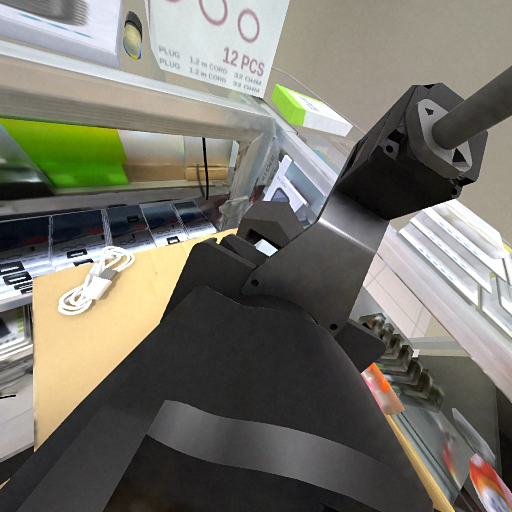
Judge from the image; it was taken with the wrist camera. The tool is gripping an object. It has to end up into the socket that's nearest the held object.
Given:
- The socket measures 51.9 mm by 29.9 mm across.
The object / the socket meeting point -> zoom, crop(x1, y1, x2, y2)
crop(220, 190, 330, 300)
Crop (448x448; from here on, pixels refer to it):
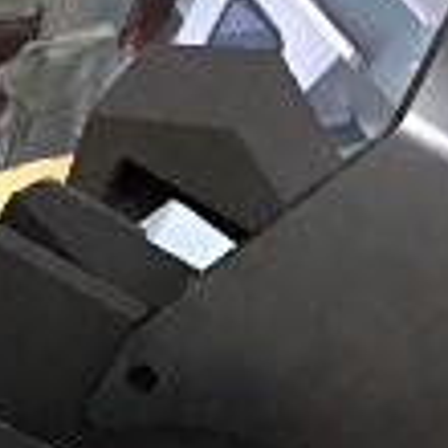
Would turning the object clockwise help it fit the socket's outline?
No.
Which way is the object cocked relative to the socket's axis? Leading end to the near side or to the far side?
Near side
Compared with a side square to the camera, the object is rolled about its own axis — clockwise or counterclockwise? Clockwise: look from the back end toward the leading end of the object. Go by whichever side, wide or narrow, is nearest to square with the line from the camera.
Clockwise
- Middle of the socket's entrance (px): (175, 224)
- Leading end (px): (213, 249)
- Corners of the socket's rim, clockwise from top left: (119, 153), (264, 239), (223, 286), (94, 210)
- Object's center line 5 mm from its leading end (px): (208, 262)
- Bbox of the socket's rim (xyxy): [94, 153, 264, 286]
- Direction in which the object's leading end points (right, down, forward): [0.42, -0.79, 0.45]
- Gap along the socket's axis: 5 mm
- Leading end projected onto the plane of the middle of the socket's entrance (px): (218, 239)
